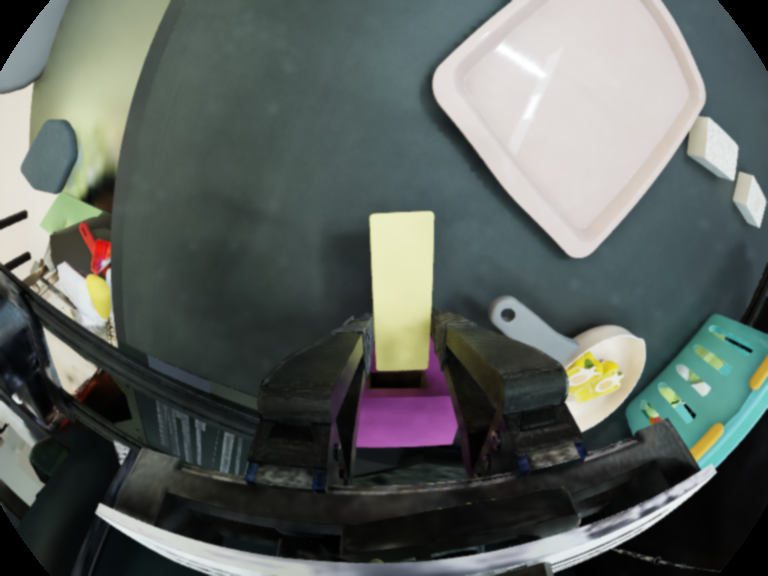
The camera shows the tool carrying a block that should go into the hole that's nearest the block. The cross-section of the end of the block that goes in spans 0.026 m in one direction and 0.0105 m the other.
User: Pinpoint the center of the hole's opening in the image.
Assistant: [396, 380]
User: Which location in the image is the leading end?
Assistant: [401, 365]
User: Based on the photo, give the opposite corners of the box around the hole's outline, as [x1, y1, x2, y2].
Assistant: [370, 372, 424, 388]
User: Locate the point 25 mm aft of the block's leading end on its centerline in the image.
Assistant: [401, 322]
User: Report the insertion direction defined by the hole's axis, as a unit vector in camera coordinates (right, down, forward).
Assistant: [-0.03, 0.90, 0.43]
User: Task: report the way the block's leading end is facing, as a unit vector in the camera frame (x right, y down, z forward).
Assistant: [0.03, 0.94, 0.34]
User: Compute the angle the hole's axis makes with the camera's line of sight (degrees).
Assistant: 47.3
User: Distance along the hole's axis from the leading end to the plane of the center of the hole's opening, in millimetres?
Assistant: 9 mm
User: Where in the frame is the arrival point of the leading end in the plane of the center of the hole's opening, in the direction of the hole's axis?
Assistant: [400, 378]
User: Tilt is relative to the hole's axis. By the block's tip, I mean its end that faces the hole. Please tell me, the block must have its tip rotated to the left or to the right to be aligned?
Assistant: To the left.
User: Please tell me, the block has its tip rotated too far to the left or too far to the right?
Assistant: Too far to the right.
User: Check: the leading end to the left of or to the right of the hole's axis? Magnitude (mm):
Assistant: 2 mm right
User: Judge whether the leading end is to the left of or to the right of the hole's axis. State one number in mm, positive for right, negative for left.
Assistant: 2
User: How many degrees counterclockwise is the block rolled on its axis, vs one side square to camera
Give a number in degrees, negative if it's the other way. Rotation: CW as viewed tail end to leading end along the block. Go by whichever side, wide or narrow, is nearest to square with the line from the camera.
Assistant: 2.8
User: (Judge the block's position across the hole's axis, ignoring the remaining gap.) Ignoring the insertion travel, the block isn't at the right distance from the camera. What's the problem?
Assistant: It's too far from the camera.
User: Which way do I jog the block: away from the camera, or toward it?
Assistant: toward
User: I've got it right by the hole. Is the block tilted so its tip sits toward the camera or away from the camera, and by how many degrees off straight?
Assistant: Tip toward the camera, 5.4°
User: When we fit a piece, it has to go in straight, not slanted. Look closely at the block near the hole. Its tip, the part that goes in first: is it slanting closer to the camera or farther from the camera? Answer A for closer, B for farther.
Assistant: A
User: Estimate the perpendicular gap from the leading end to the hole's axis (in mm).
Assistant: 3
